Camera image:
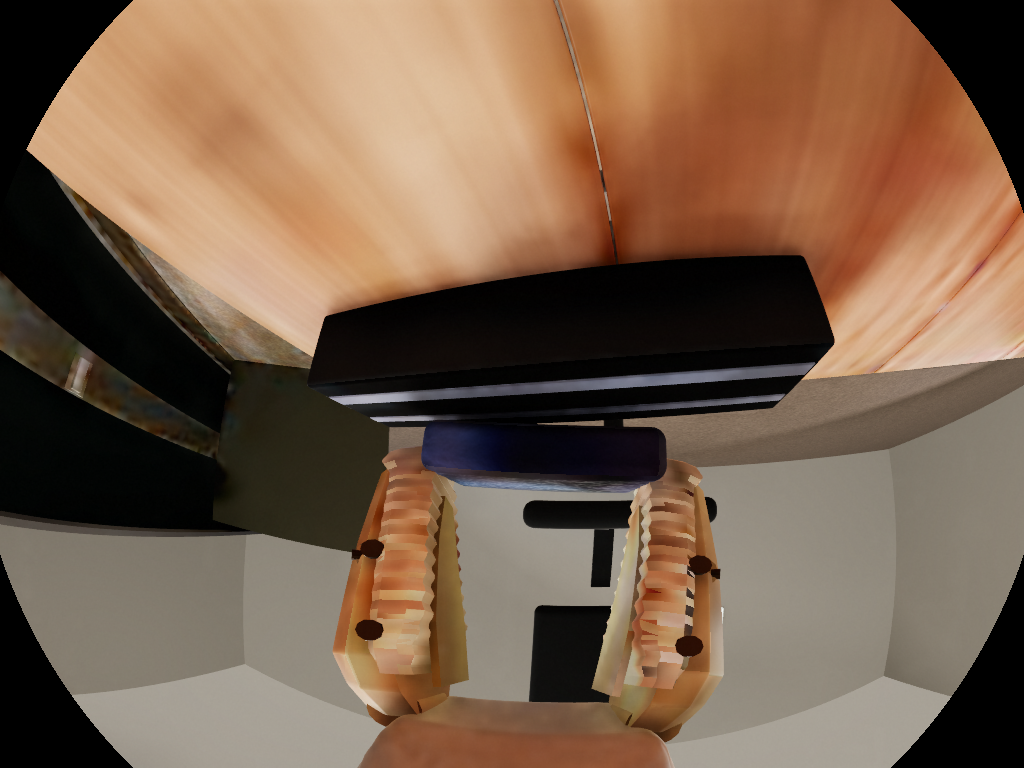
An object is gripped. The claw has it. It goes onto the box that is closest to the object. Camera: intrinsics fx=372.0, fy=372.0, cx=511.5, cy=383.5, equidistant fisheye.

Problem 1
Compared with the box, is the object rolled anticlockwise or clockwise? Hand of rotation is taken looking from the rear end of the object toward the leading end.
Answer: clockwise

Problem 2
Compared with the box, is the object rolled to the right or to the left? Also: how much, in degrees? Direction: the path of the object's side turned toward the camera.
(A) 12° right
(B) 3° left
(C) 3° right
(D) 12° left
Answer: A

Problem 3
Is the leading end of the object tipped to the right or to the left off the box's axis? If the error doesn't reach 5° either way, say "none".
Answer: none

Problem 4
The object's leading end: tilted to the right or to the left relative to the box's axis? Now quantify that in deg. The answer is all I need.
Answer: 1° right

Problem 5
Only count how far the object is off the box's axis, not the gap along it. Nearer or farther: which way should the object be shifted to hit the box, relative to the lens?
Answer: Nearer

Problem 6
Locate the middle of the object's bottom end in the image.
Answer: x=545, y=440

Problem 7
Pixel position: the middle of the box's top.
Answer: x=552, y=401

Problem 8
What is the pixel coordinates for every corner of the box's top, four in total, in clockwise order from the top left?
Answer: x=304, y=387, x=838, y=345, x=774, y=410, x=389, y=429

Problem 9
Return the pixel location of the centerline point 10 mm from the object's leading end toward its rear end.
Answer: x=544, y=465

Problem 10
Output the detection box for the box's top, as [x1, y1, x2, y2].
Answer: [304, 345, 838, 429]

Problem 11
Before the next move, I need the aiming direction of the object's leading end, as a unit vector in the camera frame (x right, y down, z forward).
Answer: [0.07, -0.93, 0.35]

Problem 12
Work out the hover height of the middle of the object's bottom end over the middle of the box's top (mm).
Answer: 6

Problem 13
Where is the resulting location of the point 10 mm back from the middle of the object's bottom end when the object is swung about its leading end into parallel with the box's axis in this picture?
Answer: x=545, y=465

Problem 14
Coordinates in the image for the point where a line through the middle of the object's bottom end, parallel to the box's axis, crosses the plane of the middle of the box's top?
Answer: x=546, y=424
